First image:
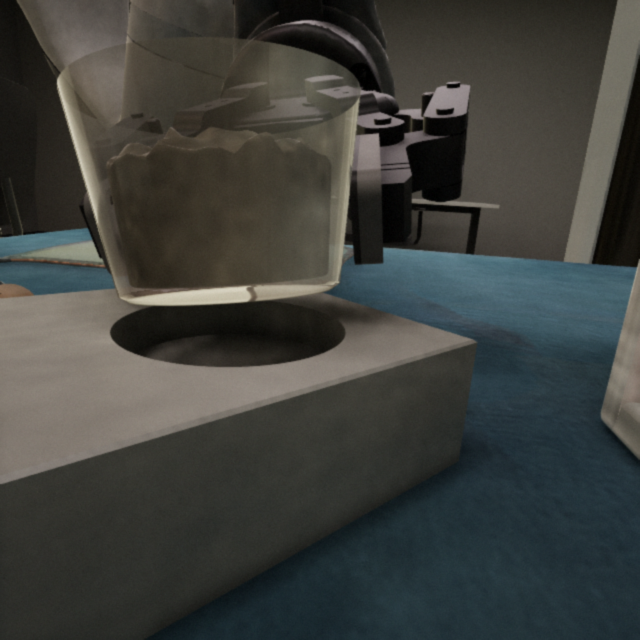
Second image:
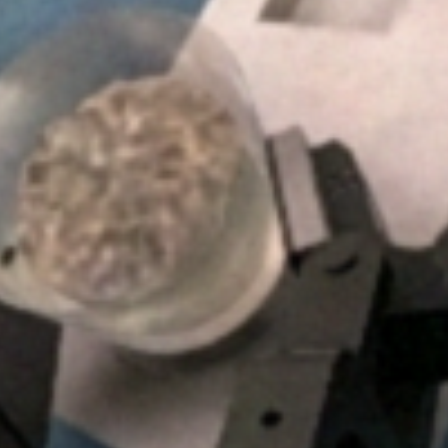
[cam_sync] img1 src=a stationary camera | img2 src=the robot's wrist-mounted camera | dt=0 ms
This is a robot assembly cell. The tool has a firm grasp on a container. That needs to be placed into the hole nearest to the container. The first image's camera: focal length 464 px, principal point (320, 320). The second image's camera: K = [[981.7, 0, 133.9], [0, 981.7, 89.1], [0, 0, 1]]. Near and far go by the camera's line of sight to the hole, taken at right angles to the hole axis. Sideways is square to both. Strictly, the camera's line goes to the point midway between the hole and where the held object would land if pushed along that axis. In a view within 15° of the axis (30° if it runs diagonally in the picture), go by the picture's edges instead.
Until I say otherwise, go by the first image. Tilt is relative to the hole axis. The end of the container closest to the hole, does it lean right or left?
It leans right.

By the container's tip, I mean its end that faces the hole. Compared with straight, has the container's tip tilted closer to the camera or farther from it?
Closer to the camera.
